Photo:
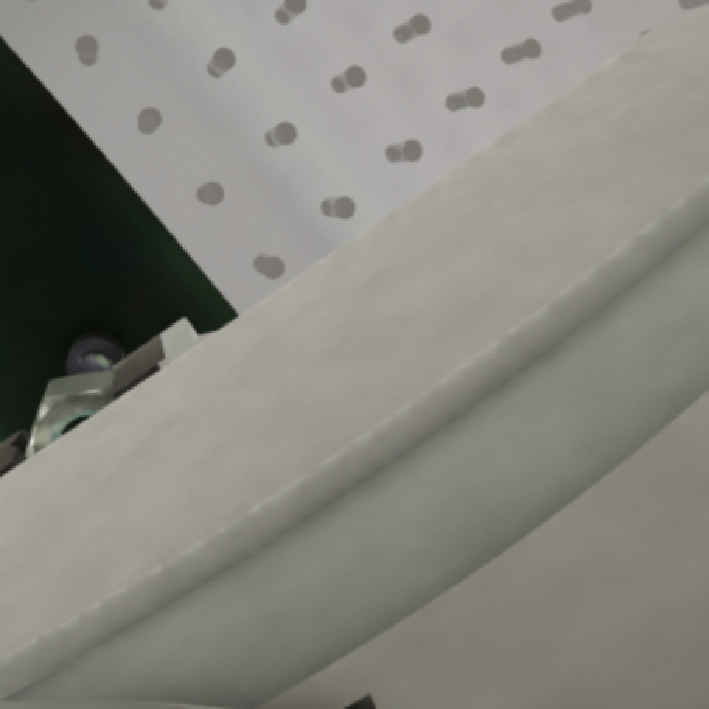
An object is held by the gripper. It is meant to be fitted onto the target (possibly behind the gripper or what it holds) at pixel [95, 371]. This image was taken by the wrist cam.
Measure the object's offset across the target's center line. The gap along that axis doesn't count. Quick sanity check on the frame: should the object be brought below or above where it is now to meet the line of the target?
Below
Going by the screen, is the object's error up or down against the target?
The error is up on the screen.
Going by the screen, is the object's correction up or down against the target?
The correction is down on the screen.
